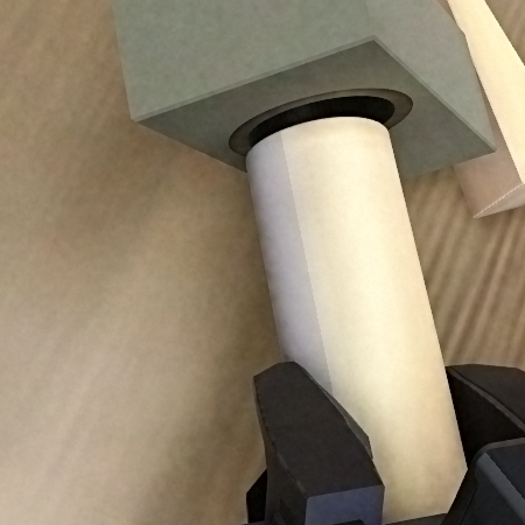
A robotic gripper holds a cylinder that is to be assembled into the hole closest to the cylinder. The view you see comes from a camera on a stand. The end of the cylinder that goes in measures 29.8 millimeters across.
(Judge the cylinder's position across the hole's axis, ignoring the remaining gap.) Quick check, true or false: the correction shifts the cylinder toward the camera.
True
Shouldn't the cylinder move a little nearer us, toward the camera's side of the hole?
Yes
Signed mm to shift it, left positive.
-2 mm
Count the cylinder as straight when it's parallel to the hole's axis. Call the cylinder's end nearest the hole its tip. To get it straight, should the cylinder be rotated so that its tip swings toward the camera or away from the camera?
Toward the camera
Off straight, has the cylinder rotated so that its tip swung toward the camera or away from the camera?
Away from the camera
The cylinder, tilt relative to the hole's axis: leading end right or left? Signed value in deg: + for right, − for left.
1
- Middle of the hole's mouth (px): (321, 125)
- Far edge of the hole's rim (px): (325, 147)
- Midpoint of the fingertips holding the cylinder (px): (366, 411)
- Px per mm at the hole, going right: 5.0
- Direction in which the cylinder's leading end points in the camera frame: [-0.19, -0.90, 0.39]
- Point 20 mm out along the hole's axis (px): (342, 220)
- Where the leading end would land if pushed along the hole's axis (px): (313, 131)
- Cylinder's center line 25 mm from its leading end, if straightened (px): (343, 263)
